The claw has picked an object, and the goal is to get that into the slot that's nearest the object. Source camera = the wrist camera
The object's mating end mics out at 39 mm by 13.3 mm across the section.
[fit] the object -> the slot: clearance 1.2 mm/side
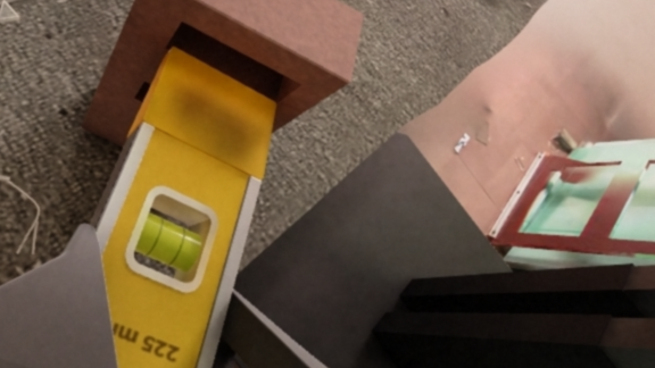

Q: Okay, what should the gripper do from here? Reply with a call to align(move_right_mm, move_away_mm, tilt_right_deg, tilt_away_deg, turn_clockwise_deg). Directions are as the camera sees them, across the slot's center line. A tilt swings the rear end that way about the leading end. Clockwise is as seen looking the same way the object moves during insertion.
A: align(1.9, -7.1, 0, 0, -2)
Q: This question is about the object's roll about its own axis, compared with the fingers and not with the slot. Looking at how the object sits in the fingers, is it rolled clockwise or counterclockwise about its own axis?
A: Counterclockwise
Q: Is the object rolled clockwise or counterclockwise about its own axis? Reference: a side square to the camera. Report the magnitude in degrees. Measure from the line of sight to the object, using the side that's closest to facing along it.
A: Clockwise, 16 deg
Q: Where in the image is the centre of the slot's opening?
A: (232, 66)
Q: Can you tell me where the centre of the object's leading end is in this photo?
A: (220, 79)
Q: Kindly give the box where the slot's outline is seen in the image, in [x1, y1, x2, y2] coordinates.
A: [165, 21, 301, 104]
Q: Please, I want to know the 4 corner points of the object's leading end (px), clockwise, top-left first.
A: (172, 44), (277, 102), (264, 111), (163, 56)
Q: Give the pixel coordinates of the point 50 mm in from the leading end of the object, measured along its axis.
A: (170, 222)
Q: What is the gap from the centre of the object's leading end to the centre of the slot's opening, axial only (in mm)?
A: 1.4 mm
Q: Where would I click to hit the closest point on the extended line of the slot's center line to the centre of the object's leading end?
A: (230, 69)
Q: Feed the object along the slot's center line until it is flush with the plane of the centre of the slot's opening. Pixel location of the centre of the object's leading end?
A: (222, 76)
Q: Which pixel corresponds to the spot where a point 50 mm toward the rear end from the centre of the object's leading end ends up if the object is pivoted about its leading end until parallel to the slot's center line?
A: (170, 222)
